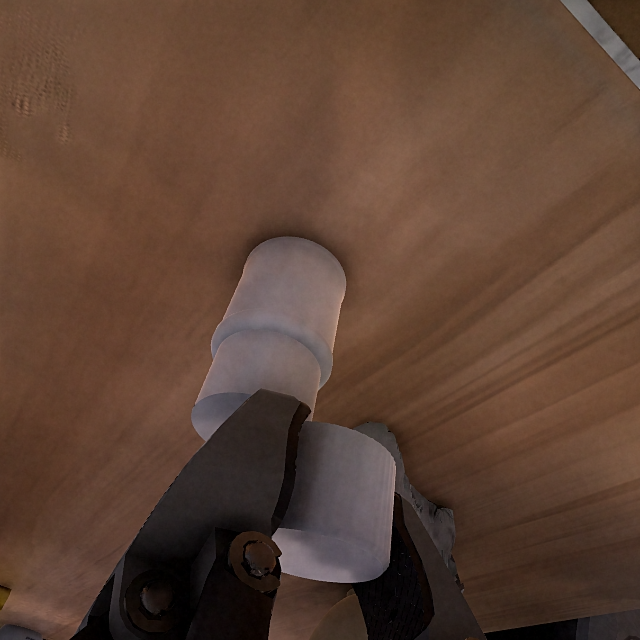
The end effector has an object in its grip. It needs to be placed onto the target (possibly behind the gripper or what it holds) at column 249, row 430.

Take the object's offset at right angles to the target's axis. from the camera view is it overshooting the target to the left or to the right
to the right
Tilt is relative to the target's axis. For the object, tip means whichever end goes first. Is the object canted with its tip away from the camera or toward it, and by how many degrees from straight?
Tip toward the camera, 4°
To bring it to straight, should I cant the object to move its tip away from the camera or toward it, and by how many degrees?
Tip away from the camera, 4°
